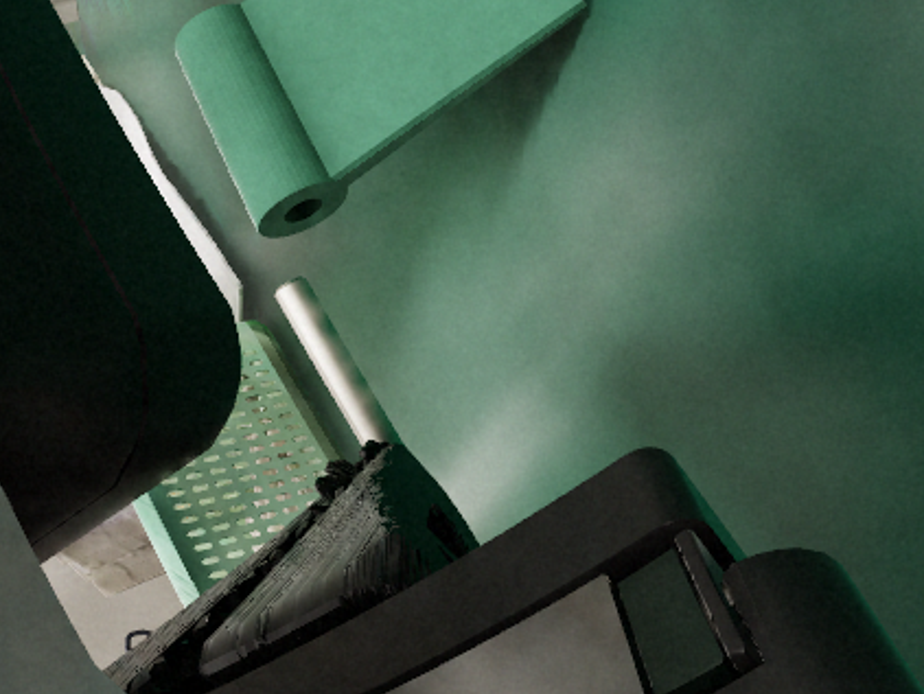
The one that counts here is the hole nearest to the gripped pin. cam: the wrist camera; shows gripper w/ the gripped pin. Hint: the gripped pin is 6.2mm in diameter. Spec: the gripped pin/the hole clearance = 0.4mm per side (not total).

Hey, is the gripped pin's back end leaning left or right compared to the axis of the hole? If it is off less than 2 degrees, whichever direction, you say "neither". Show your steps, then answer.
Leading end at [288, 283]
20 mm back along its center line: [347, 384]
If it were straight, that would be at [339, 386]
The difference has a component of 6.9 px right
At about 5.96 px/mm, that's 6.9 / 5.96 = 1.2 mm
Its back end leans asin(1.2 / 20) = 3° that way, so its leading end points left
So: Right

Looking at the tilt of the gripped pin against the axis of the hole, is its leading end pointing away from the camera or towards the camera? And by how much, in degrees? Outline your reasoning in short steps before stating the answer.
If it were straight, the gripped pin would be seen about 70° from end-on
It's seen about 81° from end-on
Its back end leans 81 - 70 = 11° away from the camera, so its leading end points towards the camera
So: Towards, 11 degrees

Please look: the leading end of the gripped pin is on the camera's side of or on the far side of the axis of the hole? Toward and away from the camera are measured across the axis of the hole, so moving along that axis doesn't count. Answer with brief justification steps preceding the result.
Leading end at [288, 283], hole at [303, 210]
Gap along the axis ≈ 6.3 mm
Pushed straight in, it lands at [273, 253]
Its miss has a component of 25.2 px away from the camera
Scale that way ≈ 2.27 px/mm
Offset = 25.2 / 2.27 = 11.1 mm
So: Far side

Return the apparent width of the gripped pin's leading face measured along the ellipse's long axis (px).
35 px

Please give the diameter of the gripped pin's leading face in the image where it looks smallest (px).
5 px

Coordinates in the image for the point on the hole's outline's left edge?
[284, 220]

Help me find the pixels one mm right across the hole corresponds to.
6.1

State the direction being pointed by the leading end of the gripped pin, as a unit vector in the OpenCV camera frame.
[-0.51, -0.84, 0.16]
